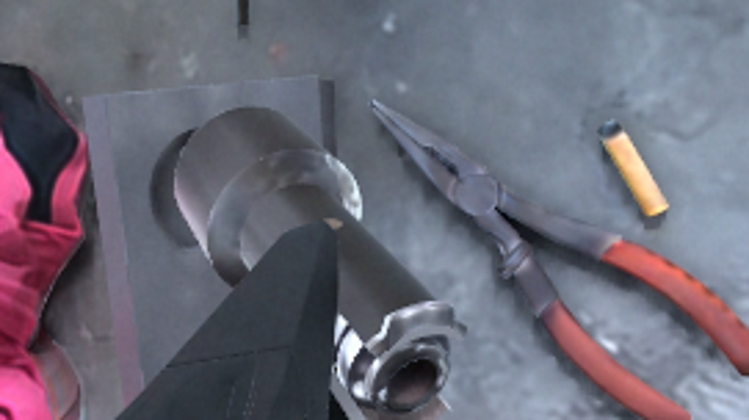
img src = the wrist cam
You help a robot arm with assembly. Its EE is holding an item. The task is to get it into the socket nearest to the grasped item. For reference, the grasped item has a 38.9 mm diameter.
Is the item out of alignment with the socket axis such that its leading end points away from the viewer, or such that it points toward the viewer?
Away
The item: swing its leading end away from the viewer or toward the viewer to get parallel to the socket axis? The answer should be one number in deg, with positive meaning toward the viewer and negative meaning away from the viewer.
+11
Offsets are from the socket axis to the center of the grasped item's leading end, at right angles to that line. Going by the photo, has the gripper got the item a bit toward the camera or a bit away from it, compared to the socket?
A bit toward the camera, 12 mm.
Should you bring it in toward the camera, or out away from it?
Out away from it
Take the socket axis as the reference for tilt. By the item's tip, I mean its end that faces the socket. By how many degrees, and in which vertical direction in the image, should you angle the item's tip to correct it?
21° down
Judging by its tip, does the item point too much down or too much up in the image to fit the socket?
up
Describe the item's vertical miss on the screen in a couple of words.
Too far up
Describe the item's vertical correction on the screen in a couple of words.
Move it down
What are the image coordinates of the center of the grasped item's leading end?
(244, 175)
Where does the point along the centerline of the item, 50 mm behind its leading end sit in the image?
(320, 268)
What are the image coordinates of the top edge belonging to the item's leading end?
(263, 106)
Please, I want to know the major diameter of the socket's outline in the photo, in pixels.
126 px
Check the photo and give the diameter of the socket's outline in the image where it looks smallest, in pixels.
107 px
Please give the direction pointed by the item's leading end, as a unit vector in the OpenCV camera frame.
[-0.33, -0.47, 0.82]
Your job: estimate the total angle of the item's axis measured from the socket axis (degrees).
24°
